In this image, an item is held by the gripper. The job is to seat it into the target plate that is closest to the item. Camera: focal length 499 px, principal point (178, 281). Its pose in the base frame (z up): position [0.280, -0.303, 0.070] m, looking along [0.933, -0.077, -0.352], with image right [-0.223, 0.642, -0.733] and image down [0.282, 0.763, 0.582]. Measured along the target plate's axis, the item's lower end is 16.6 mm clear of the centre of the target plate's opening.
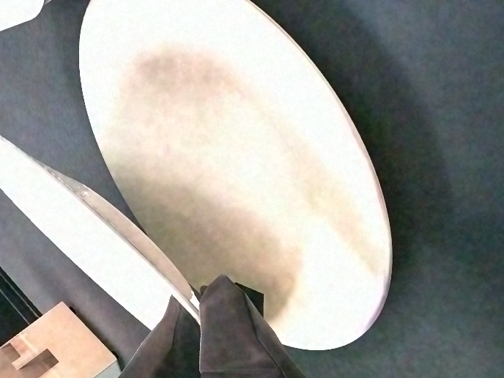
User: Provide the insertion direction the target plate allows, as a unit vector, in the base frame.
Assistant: [0.00, 0.00, -1.00]
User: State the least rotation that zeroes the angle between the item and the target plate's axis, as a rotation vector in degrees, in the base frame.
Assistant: [9, -10, 0]
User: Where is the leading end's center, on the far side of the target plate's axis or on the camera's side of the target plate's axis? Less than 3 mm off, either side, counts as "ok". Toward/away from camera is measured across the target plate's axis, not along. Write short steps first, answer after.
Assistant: Leading end at (127, 243), target plate at (204, 191)
Gap along the axis ≈ 16.6 mm
Pushed straight in, it lands at (171, 211)
Its miss has a component of 38.0 px away from the camera
Scale that way ≈ 1.72 px/mm
Offset = 38.0 / 1.72 = 22.1 mm
Answer: far side
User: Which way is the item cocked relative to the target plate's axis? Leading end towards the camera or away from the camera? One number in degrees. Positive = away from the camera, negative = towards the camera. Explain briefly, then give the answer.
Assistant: If it were straight, the item would be seen about 72° from end-on
It's seen about 80° from end-on
Its tail end leans 80 - 72 = 8° away from the camera, so its leading end points towards the camera
Answer: -8
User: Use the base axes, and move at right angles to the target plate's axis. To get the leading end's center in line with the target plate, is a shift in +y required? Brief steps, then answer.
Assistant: Move down in the image ≈ 0.9 mm, along [0.21, 0.98, 0.00]
Move away from the camera ≈ -22.1 mm, along [0.98, -0.21, 0.00]
y: 0.9 × 0.98 + -22.1 × -0.21 = 5.5 mm
Answer: yes
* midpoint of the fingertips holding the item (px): (206, 299)
